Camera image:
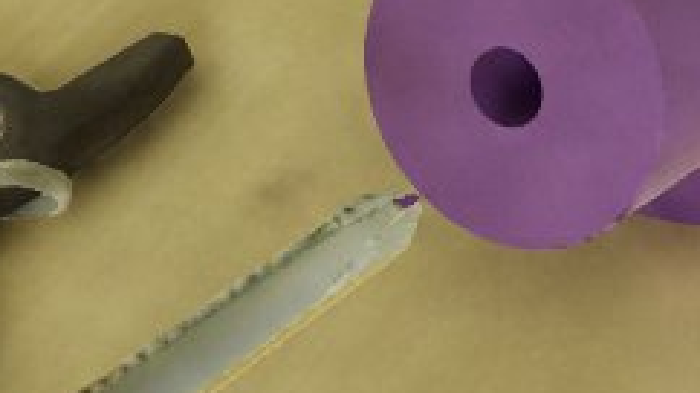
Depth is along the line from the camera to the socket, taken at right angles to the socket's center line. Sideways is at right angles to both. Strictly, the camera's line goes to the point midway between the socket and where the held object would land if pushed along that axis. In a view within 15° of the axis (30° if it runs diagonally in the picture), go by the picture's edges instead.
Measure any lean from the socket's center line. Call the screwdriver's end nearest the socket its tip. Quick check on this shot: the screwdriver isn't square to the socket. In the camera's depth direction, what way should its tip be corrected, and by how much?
Away from the camera, 12°
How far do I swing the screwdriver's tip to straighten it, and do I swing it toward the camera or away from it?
12°, away from the camera
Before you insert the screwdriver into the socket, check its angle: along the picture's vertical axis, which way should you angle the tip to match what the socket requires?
Down
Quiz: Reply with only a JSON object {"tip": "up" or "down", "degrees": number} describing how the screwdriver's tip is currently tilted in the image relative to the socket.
{"tip": "up", "degrees": 6}
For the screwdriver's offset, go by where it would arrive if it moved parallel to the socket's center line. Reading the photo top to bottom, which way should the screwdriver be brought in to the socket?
Toward the top
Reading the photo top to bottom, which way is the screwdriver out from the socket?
Toward the bottom
